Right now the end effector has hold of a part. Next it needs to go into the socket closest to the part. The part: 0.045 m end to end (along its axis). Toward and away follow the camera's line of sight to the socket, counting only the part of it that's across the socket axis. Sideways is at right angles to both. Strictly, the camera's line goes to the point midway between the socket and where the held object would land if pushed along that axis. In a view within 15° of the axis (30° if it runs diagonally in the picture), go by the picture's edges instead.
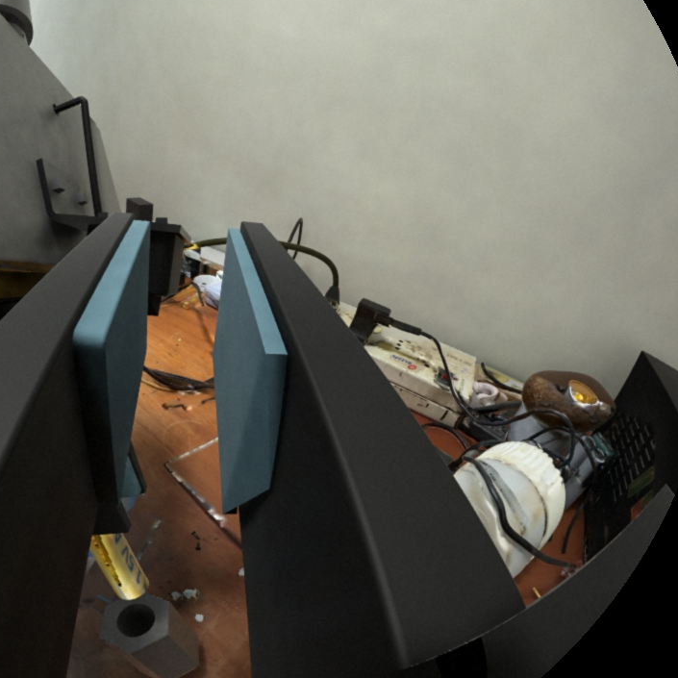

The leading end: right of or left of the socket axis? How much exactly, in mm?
Right, 8.3 mm
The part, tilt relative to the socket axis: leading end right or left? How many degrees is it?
Left, 6°
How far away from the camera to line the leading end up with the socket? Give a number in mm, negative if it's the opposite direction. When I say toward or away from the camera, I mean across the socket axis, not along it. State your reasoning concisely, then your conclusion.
Leading end at (131, 588), socket at (134, 620)
Gap along the axis ≈ 28.2 mm
Pushed straight in, it lands at (157, 618)
Its miss has a component of 12.1 px toward the camera
Scale that way ≈ 1.79 px/mm
Offset = 12.1 / 1.79 = 6.8 mm
Final answer: +6.8
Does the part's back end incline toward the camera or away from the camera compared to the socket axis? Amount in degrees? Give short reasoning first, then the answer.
If it were straight, the part would be seen about 40° from end-on
It's seen about 50° from end-on
Its back end leans 50 - 40 = 10° away from the camera, so its leading end points toward the camera
Final answer: Away, 10°
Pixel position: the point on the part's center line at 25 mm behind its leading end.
(106, 543)
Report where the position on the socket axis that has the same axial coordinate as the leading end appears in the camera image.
(106, 589)
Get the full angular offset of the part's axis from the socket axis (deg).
11°
